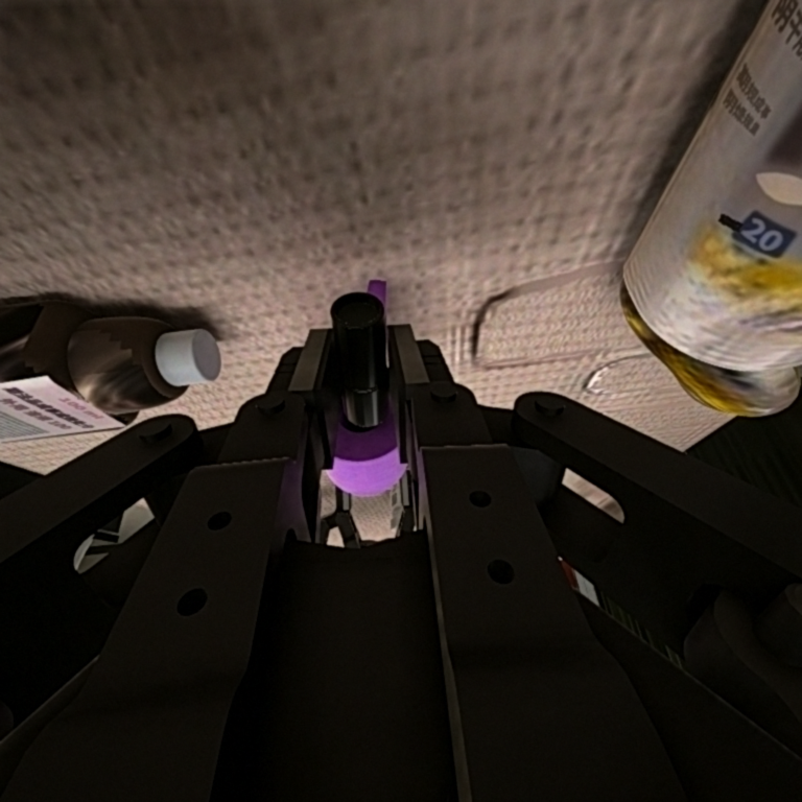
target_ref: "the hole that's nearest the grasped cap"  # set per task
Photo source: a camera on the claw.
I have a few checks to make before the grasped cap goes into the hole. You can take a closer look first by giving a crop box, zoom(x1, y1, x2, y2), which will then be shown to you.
zoom(270, 240, 490, 460)
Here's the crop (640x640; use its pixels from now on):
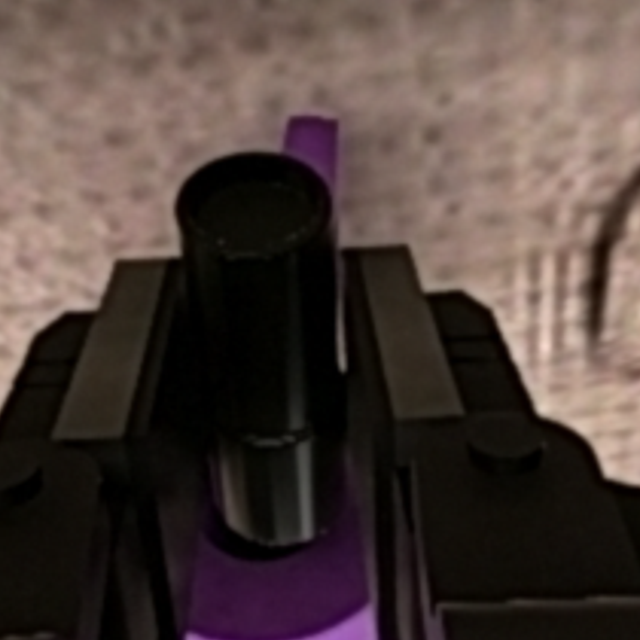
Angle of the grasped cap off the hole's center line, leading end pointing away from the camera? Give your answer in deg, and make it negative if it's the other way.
-6
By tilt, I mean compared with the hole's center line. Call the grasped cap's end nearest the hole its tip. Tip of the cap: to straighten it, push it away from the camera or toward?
Away
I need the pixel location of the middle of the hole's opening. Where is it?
[262, 497]
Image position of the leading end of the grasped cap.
[282, 488]
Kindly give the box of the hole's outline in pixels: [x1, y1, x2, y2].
[192, 437, 331, 561]
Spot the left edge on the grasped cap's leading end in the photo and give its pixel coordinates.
[214, 496]
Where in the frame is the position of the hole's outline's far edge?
[255, 438]
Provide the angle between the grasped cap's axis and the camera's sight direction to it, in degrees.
34°
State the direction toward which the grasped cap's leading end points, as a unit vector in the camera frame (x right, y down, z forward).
[-0.02, 0.58, 0.82]
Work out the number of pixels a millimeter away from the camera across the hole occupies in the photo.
7.4
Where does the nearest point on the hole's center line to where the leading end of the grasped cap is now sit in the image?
[261, 492]
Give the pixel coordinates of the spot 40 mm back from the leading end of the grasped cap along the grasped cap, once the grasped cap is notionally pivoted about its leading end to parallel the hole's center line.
[260, 269]
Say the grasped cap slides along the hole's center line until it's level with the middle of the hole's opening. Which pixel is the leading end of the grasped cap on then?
[283, 494]
